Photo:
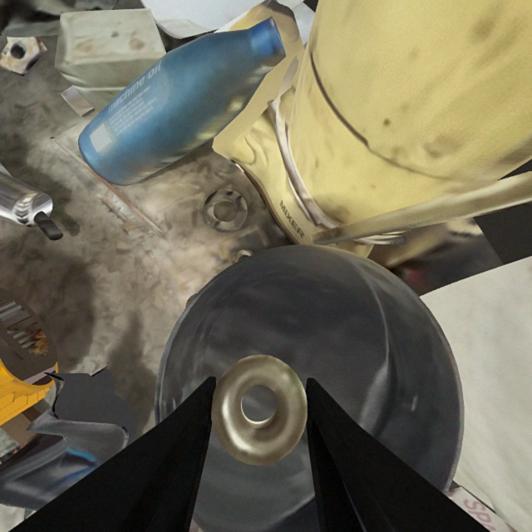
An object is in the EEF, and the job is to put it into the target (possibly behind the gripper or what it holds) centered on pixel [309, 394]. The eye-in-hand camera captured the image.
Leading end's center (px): (259,401)
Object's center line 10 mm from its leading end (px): (259,406)
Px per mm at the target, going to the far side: 2.1
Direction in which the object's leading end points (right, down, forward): [-0.02, 0.33, 0.94]
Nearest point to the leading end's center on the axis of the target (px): (315,404)
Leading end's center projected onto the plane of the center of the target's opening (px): (259,391)
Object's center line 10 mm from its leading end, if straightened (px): (259,411)

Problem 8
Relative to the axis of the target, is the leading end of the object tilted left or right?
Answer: Left

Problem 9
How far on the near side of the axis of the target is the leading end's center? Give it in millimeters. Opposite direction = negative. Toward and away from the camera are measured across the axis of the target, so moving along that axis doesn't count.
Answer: 7.8

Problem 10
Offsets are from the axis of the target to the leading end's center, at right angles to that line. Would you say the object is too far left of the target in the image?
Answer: Yes

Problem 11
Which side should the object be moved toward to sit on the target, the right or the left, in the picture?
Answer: right

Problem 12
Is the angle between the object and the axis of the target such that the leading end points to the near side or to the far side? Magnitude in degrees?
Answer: Far side, 10°

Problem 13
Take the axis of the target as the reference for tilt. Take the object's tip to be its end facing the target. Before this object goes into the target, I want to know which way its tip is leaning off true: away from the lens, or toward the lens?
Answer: Away from the lens
